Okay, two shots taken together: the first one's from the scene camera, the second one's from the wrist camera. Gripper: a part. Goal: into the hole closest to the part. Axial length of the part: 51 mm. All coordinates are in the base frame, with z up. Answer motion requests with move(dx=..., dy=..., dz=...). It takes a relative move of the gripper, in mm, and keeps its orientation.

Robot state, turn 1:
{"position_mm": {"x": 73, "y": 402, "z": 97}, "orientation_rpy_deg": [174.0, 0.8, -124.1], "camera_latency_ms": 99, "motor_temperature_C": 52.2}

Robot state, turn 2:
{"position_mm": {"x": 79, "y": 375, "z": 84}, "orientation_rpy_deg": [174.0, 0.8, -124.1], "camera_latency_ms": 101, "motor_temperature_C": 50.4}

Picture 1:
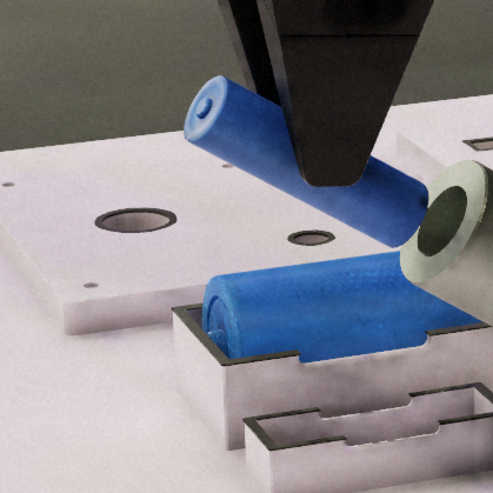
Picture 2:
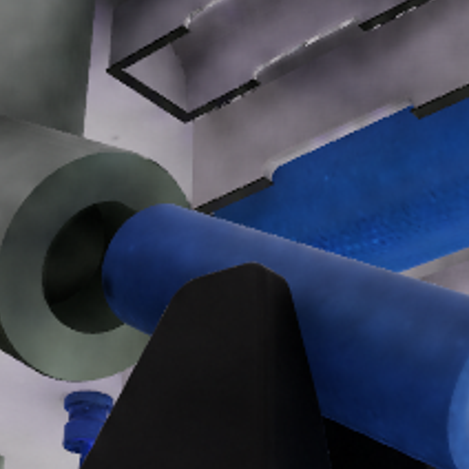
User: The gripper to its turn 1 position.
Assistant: move(dx=-6, dy=27, dz=13)
